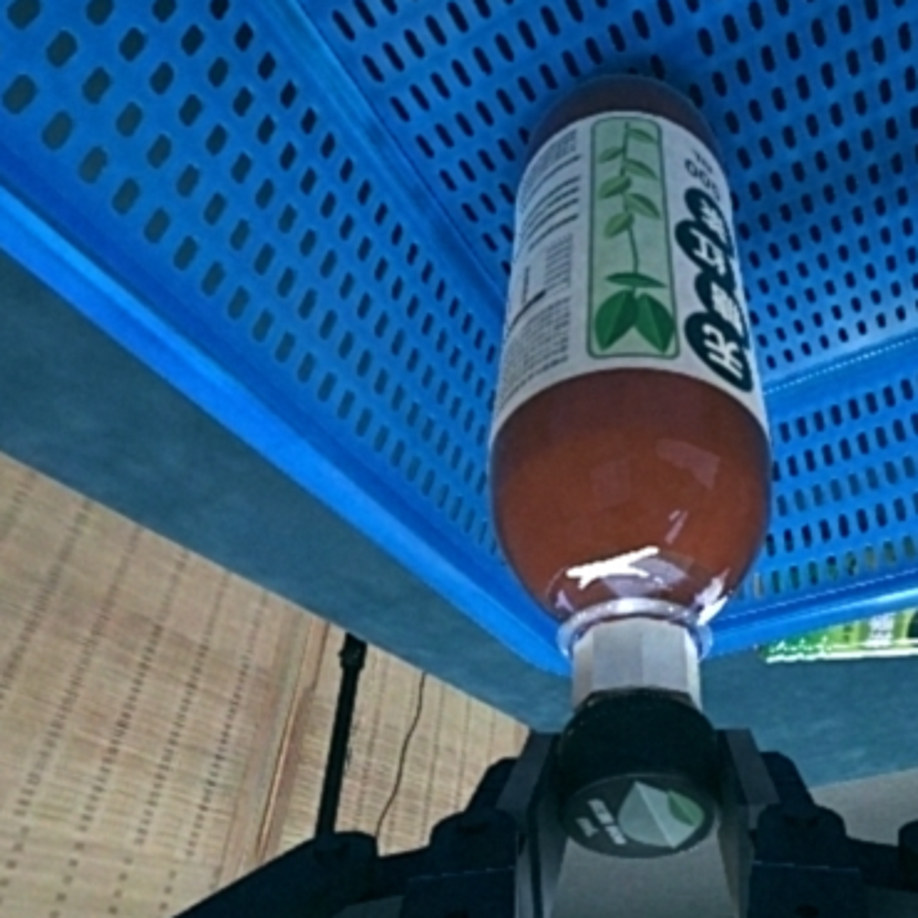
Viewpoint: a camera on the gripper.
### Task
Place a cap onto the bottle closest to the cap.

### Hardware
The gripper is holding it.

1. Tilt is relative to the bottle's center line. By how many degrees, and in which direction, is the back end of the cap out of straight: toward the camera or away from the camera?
16°, toward the camera
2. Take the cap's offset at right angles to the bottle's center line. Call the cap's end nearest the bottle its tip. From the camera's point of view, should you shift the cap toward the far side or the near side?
The near side
